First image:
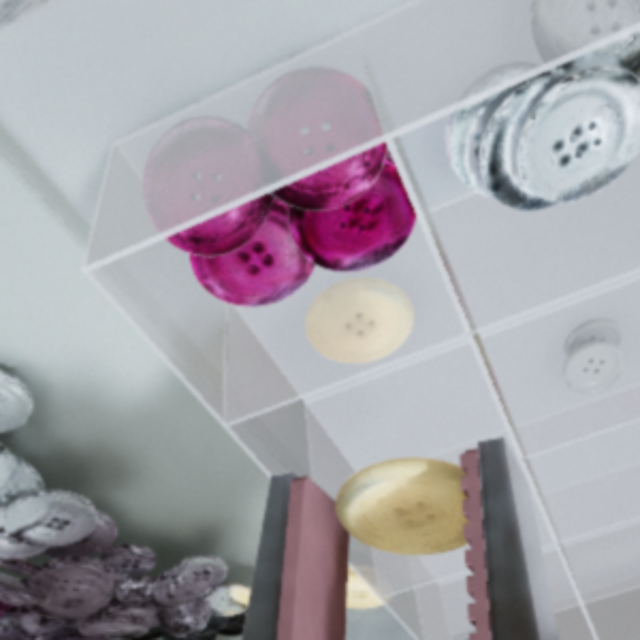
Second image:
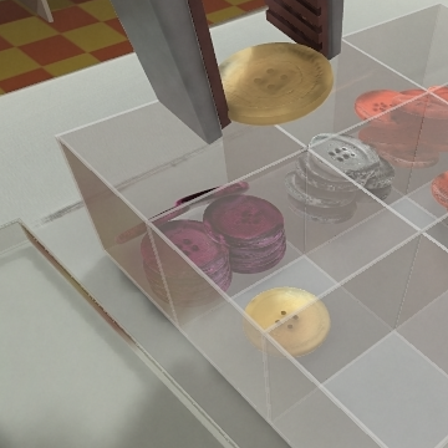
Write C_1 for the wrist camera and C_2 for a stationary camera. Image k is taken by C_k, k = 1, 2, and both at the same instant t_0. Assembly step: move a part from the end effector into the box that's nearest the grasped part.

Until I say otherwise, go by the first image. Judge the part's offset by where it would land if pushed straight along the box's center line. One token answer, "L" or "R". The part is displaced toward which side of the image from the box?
R

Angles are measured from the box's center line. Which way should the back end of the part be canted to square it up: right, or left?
It should be canted right.

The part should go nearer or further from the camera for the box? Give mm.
Further, 16 mm.

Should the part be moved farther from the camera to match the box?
Yes
